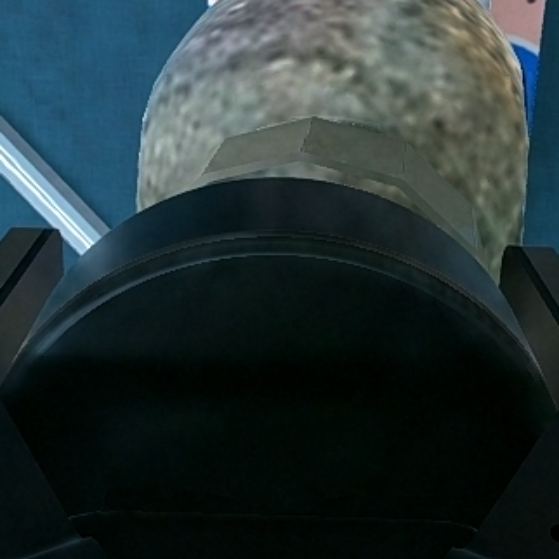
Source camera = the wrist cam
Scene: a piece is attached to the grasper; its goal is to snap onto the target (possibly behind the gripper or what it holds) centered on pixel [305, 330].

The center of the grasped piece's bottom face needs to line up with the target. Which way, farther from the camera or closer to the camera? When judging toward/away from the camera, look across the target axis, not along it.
Farther
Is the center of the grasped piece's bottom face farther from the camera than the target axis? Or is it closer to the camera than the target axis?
Closer
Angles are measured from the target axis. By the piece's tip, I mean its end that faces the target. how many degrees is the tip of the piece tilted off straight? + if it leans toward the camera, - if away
-4°
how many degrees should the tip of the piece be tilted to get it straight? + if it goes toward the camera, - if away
+4°
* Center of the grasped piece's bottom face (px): (278, 413)
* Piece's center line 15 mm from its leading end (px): (276, 486)
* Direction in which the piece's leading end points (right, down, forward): [-0.02, -0.29, 0.96]
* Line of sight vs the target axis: 31 deg
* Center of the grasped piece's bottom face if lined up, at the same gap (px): (281, 430)
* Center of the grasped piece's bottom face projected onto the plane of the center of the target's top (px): (303, 315)
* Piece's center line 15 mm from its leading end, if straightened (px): (258, 490)
